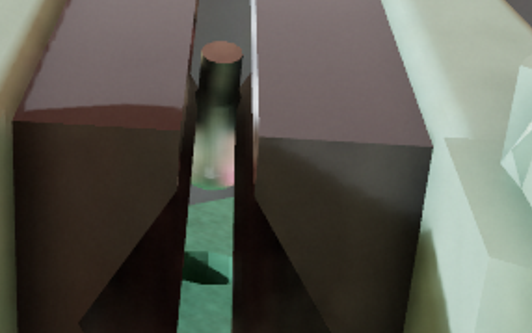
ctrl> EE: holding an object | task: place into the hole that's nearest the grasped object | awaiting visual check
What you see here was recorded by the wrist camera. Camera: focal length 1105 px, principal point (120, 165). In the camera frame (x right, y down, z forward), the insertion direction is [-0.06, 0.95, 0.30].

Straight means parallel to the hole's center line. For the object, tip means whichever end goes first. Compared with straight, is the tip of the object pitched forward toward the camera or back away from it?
The tip is pitched back away from the camera.

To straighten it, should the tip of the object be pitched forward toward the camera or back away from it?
The tip should be pitched forward toward the camera.
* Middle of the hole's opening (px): (205, 267)
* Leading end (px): (211, 174)
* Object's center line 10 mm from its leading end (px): (219, 86)
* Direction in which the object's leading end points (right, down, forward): [-0.02, 0.78, 0.62]
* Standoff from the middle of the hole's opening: 0.94 cm
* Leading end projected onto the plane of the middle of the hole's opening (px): (202, 267)
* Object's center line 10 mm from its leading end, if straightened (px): (220, 70)
